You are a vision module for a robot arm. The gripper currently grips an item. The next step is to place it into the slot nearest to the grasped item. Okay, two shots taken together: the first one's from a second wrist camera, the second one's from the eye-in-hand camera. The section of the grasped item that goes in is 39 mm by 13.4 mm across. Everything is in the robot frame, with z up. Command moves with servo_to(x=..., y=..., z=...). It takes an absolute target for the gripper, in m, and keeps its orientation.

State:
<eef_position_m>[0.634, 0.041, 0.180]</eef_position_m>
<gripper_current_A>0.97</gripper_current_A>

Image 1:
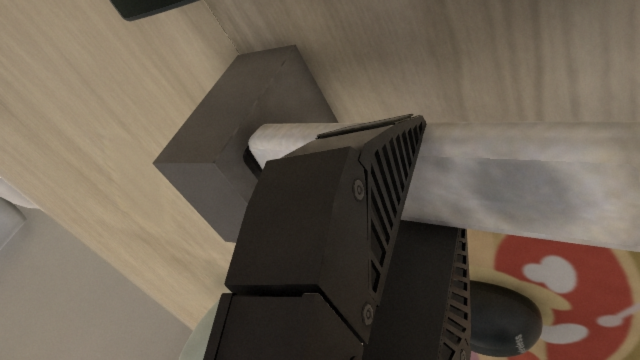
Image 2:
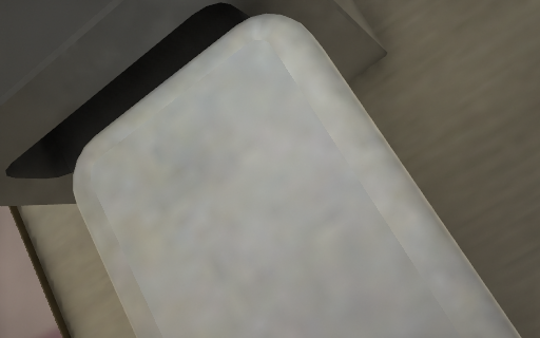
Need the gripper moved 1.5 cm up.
servo_to(x=0.634, y=0.041, z=0.195)
